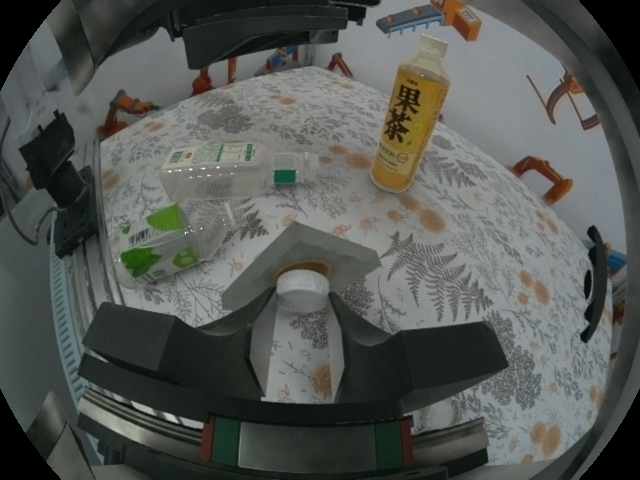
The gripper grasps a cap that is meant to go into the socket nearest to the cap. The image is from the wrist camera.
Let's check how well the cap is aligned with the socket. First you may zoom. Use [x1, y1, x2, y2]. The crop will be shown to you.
[260, 240, 360, 340]
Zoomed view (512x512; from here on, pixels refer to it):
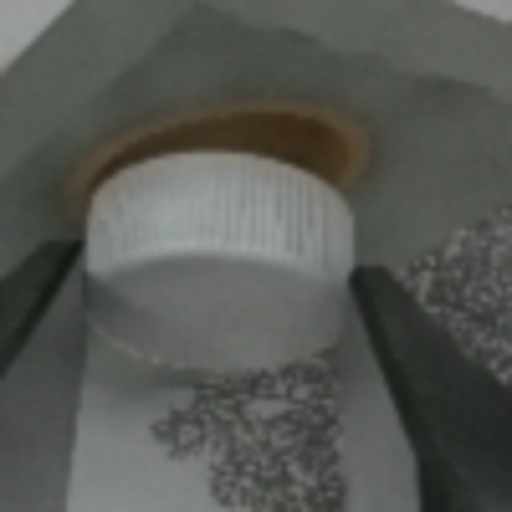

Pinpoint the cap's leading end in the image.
(221, 225)

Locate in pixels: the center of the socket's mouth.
(218, 182)

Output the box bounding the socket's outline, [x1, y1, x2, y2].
[84, 113, 350, 240]

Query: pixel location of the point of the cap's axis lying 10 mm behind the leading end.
(217, 296)

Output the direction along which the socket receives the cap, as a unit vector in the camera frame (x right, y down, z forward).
[-0.22, -0.81, 0.54]

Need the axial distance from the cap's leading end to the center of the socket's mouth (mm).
5 mm

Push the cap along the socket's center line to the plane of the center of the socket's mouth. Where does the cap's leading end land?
(214, 193)

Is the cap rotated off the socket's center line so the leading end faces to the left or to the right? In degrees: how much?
right, 13 deg

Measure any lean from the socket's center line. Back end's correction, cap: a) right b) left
a

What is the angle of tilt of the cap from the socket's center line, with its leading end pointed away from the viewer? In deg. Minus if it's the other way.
8

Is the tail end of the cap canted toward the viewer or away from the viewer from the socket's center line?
toward

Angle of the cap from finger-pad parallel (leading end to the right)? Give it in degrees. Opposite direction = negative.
0

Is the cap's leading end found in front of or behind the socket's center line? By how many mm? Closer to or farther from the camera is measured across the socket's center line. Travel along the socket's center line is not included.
behind, 3 mm

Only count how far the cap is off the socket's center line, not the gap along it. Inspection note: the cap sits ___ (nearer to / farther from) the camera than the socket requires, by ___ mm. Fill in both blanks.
Farther from, 3 mm
